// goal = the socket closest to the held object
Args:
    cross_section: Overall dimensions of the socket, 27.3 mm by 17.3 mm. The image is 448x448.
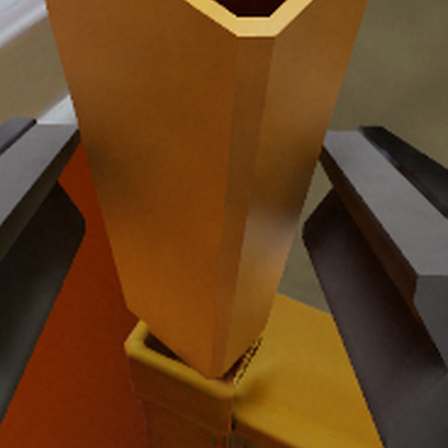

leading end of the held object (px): (195, 335)
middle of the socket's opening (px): (193, 341)
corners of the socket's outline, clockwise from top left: (168, 303), (247, 337), (221, 382), (139, 345)
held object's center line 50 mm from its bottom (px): (195, 266)
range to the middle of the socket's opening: 20.1 cm
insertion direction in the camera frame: [0.02, 0.57, 0.82]
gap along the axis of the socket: 4.0 mm
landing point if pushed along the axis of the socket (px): (195, 342)
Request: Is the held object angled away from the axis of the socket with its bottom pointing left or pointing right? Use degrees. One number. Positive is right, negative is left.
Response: 0
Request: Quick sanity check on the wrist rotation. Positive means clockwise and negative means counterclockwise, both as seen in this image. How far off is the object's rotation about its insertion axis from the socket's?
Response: 13°
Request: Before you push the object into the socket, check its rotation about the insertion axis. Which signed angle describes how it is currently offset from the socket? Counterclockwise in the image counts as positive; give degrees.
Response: -13°
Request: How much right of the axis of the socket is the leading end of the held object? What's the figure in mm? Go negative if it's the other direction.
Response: +0.5
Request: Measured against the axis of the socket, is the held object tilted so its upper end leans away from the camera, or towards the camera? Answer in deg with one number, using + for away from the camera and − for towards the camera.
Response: -14
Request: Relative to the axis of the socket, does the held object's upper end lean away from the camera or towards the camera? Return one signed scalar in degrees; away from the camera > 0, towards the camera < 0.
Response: -14
